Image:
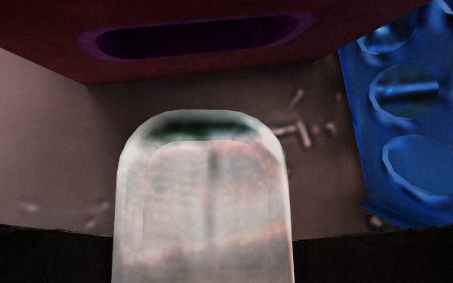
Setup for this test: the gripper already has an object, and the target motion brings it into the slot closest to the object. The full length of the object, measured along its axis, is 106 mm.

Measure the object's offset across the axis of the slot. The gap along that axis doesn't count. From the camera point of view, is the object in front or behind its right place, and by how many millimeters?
Behind, 17 mm
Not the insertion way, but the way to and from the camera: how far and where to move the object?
17 mm closer to the camera
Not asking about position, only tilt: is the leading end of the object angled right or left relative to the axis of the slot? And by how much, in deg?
Right, 8°
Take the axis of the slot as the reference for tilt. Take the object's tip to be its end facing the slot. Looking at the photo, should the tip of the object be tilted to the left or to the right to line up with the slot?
To the left.
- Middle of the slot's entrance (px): [199, 40]
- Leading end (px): [203, 110]
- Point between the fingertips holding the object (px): [204, 235]
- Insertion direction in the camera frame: [-0.13, -0.98, 0.13]
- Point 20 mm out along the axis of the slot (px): [208, 101]
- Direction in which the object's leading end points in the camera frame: [0.00, -0.99, 0.13]
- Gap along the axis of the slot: 21 mm
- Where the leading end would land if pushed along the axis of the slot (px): [196, 58]
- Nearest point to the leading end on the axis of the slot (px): [208, 105]
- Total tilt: 8°
